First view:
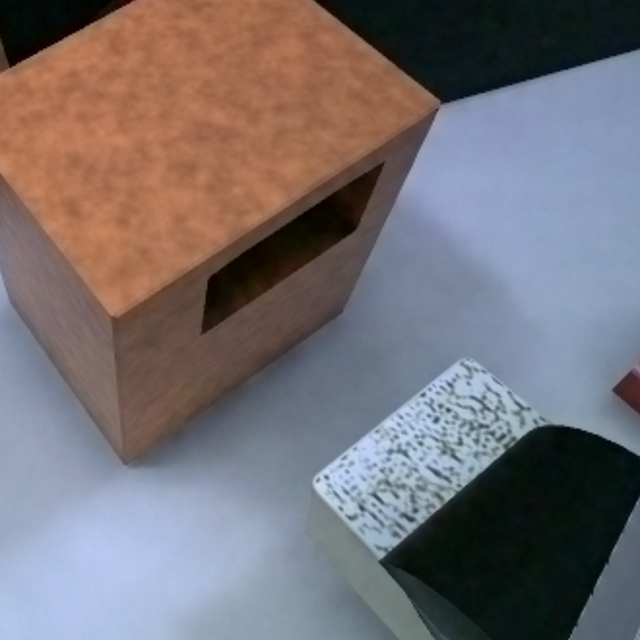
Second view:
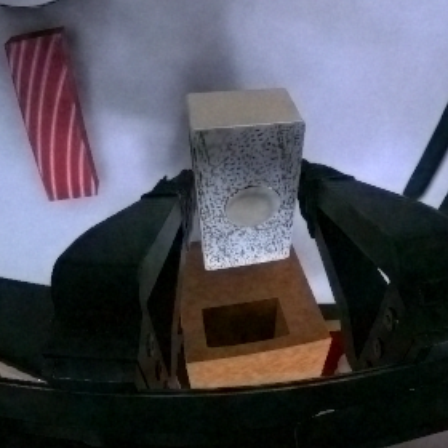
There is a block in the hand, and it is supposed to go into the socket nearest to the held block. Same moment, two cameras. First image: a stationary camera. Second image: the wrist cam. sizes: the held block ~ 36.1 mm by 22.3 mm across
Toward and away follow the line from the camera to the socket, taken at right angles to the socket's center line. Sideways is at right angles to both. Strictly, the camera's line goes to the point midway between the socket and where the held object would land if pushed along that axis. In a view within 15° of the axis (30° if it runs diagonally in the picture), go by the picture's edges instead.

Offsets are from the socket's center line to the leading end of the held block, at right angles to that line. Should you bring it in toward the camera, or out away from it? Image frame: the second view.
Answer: In toward the camera
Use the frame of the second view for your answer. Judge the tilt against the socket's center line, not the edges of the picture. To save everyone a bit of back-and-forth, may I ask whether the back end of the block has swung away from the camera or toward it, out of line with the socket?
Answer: Toward
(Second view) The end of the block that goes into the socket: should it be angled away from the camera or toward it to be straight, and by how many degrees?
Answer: Toward the camera, 9.0°
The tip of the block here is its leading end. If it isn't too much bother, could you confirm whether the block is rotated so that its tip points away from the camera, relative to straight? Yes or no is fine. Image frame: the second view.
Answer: Yes
